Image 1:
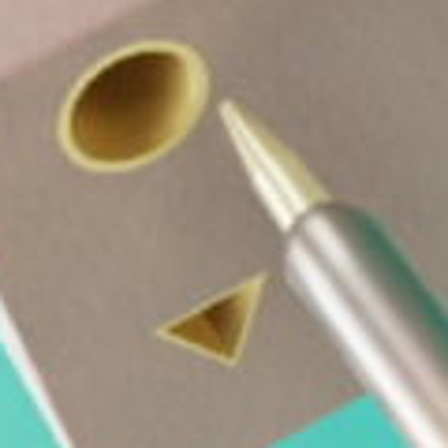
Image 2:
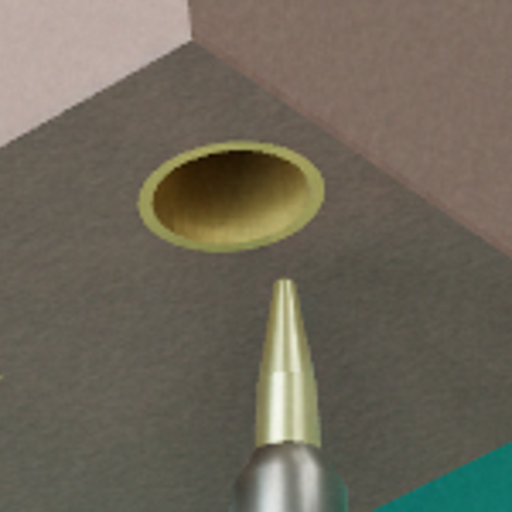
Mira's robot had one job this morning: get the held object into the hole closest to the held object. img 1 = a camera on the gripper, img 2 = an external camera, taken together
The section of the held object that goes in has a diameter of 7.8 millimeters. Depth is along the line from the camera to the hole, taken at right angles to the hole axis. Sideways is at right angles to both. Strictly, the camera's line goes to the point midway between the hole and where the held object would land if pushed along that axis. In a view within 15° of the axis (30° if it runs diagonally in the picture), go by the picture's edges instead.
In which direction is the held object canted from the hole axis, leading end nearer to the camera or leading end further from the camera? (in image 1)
nearer
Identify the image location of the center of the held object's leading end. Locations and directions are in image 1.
(224, 102)
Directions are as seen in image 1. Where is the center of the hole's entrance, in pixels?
(134, 107)
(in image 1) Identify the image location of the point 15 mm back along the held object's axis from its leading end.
(322, 236)
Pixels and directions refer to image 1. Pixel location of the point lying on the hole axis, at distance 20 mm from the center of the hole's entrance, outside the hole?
(246, 274)
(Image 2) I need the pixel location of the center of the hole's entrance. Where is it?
(231, 197)
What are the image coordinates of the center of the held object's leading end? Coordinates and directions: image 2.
(284, 278)
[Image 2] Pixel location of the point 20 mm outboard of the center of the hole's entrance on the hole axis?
(258, 442)
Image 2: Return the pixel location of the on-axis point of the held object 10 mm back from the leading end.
(287, 407)
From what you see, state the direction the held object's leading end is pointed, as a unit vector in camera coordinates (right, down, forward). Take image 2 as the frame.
[-0.01, -0.88, 0.47]
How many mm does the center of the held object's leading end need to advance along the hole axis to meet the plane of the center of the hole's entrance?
3.4 mm
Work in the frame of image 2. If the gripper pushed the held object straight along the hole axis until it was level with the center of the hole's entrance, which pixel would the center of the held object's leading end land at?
(280, 237)
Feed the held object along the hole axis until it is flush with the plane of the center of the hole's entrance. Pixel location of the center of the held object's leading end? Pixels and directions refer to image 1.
(205, 75)
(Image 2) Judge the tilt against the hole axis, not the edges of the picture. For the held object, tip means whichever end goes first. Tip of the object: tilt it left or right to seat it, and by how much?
Left by 5°
